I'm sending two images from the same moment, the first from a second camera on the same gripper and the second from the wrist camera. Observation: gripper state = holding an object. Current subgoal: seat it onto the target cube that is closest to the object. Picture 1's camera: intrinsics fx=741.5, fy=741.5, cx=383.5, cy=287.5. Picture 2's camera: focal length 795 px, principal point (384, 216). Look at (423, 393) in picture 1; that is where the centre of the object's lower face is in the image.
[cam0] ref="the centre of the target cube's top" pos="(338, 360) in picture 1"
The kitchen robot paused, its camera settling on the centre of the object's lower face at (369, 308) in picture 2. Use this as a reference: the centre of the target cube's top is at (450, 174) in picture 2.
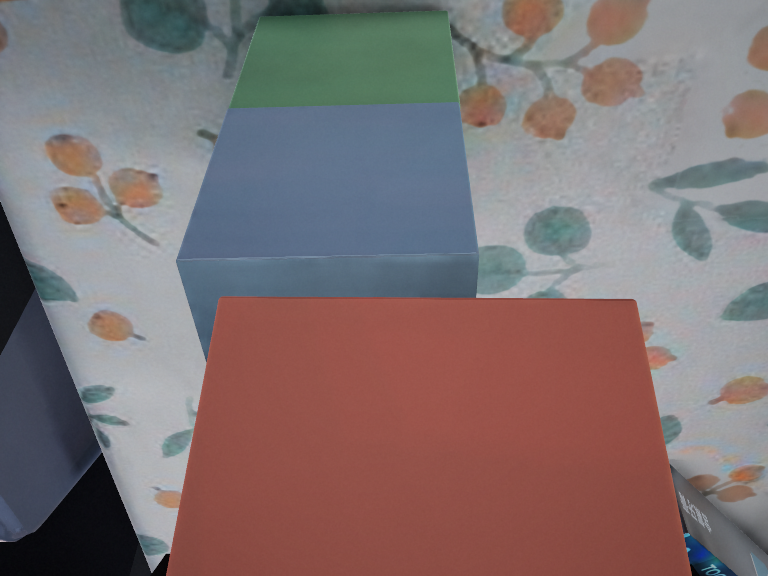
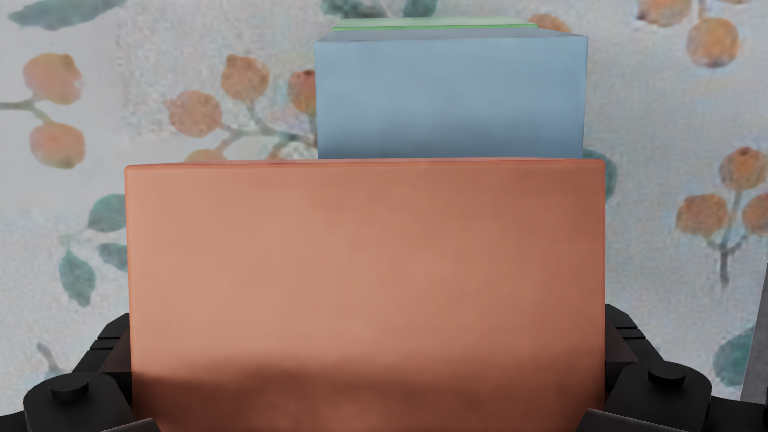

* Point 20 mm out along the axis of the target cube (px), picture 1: (333, 423)
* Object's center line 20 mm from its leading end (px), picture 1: (423, 487)
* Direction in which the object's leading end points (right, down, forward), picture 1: [0.03, -0.81, 0.58]
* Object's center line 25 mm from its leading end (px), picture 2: (370, 331)
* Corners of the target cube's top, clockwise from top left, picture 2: (311, 39), (591, 34), (577, 299), (321, 302)
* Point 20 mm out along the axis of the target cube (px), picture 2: (456, 193)
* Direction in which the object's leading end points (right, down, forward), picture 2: [-0.03, -0.07, 1.00]
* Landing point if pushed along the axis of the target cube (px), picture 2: (371, 264)
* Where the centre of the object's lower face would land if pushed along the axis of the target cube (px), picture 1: (419, 289)
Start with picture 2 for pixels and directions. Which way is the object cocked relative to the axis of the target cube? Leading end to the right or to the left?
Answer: Left
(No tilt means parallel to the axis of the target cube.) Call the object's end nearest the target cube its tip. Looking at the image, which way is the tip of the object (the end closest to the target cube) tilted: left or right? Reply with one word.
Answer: left
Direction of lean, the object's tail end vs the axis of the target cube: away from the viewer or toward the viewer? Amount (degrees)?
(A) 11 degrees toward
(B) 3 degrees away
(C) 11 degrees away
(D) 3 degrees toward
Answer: A
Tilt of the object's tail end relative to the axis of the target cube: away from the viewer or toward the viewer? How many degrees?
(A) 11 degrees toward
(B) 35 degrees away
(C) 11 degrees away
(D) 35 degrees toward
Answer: A
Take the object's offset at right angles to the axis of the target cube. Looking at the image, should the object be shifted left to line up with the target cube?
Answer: No
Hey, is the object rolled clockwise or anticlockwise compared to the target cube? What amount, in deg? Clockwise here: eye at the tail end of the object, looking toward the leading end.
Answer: 0 degrees
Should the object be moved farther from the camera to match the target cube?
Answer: No
